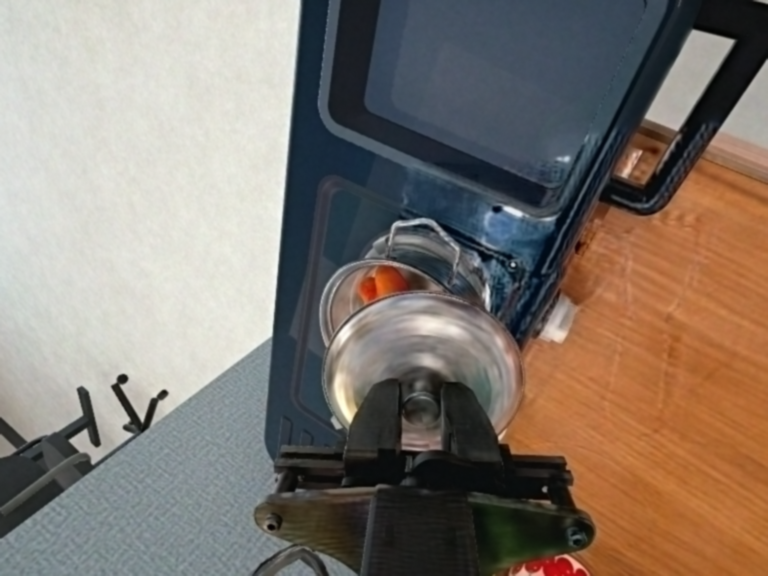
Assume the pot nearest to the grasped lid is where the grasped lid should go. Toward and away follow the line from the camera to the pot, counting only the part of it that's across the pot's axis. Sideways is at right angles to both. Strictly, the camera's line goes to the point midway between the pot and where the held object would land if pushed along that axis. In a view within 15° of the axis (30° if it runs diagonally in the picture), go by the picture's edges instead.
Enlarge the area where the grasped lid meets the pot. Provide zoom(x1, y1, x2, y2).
zoom(190, 120, 630, 560)
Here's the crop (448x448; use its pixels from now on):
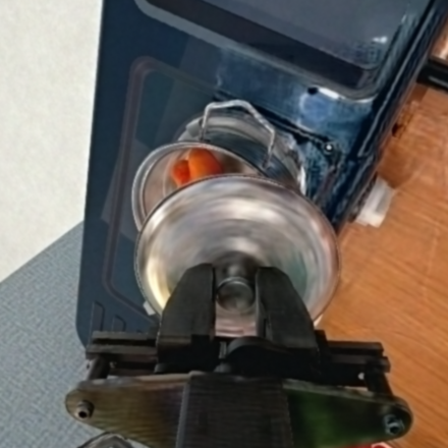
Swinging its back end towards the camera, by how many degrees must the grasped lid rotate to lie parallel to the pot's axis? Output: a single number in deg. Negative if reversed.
-19
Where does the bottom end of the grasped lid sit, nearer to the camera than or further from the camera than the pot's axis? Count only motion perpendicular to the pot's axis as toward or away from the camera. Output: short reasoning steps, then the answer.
Leading end at (235, 265), pot at (208, 228)
Gap along the axis ≈ 21.2 mm
Pushed straight in, it lands at (253, 240)
Its miss has a component of 19.4 px nearer to the camera
Scale that way ≈ 1.4 px/mm
Offset = 19.4 / 1.4 = 13.9 mm
Answer: nearer
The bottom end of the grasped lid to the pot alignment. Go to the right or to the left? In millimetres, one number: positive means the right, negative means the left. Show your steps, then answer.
Leading end at (235, 265), pot at (208, 228)
Gap along the axis ≈ 21.2 mm
Pushed straight in, it lands at (253, 240)
Its miss has a component of 42.7 px to the right
Scale that way ≈ 1.96 px/mm
Offset = 42.7 / 1.96 = 21.8 mm
Answer: -21.8
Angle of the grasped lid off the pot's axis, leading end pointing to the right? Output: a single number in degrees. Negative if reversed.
-17
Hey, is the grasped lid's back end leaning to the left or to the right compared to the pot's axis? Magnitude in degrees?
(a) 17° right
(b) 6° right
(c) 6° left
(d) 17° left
a
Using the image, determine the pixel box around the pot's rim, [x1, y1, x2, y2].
[133, 144, 297, 303]
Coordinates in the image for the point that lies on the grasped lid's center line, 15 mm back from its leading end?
(235, 285)
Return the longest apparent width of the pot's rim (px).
185 px
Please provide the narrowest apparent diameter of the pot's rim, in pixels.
131 px
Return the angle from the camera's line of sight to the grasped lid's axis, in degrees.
34°
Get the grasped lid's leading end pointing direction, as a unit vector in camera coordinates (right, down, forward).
[0.08, -0.37, 0.92]
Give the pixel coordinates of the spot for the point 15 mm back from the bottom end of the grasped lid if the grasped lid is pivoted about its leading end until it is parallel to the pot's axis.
(221, 285)
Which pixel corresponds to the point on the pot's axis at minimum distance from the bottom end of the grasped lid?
(188, 251)
